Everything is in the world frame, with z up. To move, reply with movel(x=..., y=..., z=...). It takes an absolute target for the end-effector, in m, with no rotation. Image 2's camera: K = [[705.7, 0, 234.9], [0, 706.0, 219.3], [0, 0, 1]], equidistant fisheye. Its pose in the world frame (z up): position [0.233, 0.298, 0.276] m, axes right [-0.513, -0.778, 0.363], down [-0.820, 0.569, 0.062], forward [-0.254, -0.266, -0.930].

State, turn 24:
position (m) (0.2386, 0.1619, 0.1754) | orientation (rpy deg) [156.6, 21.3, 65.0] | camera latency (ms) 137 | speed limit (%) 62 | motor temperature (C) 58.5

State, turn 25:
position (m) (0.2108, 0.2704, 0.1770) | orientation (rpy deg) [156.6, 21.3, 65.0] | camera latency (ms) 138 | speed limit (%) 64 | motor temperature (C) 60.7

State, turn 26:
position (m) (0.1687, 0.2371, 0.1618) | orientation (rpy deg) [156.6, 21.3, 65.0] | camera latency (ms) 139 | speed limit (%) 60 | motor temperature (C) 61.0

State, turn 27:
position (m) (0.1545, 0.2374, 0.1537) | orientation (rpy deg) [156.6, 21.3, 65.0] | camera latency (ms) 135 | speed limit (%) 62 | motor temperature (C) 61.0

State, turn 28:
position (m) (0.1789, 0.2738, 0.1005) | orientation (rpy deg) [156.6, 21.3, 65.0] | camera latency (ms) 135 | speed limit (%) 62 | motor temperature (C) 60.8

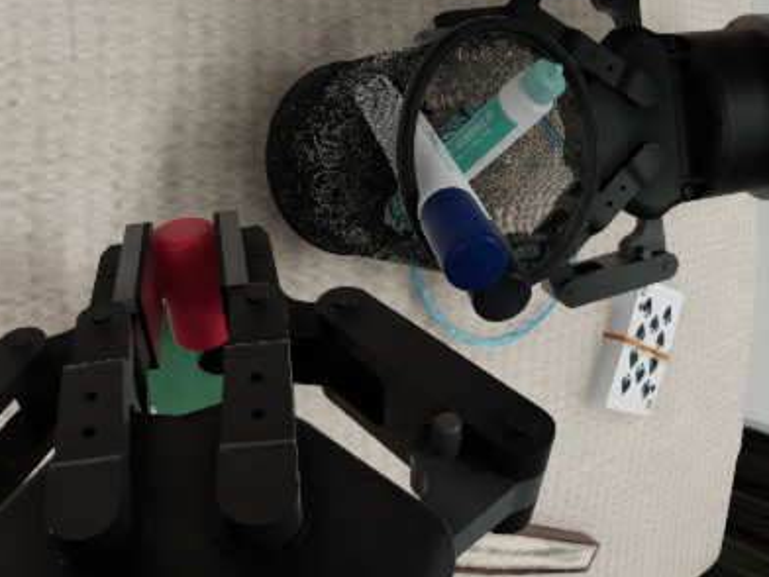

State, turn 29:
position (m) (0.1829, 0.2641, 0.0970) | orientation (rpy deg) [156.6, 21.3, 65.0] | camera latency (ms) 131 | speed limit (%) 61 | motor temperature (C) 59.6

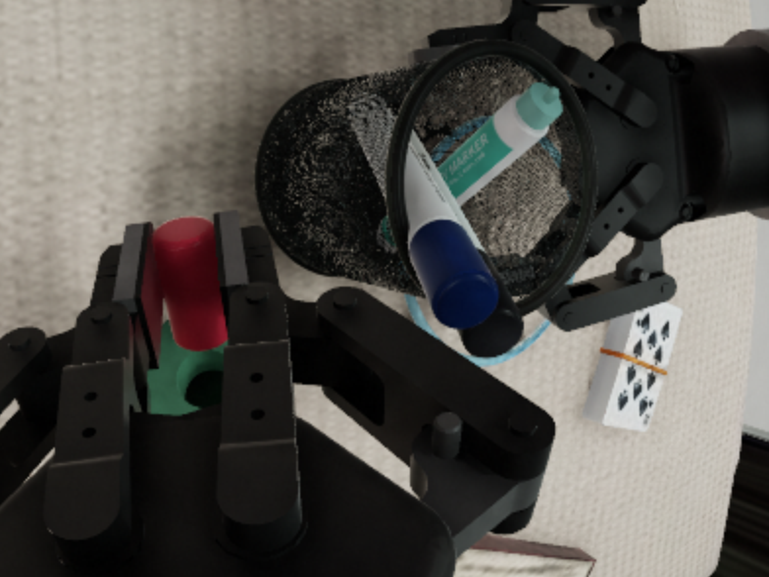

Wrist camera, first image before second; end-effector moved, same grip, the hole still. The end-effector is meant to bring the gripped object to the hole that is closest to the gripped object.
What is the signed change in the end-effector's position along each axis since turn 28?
(0.0040, -0.0097, -0.0035)
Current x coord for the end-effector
0.1829 m
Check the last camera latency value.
131 ms
